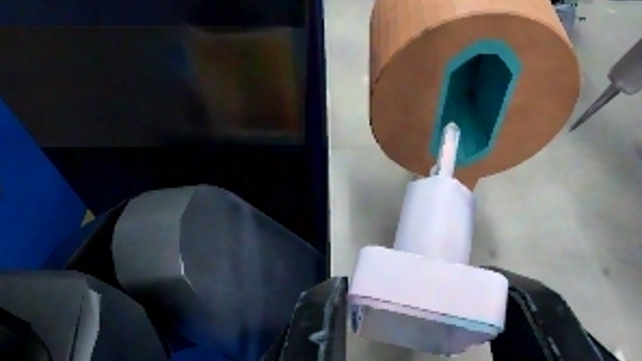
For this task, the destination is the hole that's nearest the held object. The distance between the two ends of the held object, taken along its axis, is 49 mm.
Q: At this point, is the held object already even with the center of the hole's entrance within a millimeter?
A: no
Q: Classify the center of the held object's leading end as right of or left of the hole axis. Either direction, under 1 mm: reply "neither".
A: left
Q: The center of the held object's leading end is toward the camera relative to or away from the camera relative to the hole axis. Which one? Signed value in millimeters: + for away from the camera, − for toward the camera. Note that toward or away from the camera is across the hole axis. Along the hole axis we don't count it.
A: -3.9
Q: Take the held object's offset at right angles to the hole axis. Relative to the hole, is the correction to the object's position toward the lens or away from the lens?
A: Away from the lens
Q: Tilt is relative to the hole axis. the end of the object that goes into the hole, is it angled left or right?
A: right
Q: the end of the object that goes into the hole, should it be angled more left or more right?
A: left
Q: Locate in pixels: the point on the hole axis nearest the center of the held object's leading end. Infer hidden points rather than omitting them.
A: (478, 151)
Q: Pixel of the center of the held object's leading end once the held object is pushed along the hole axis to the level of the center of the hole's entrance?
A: (439, 109)
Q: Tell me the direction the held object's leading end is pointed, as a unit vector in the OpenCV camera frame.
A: [0.22, -0.90, 0.37]
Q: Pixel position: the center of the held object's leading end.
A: (444, 147)
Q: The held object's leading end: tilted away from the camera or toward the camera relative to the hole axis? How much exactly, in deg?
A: 9° toward
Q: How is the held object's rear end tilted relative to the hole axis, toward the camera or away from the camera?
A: away
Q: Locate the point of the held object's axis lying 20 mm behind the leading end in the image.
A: (432, 216)
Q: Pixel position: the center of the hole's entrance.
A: (470, 113)
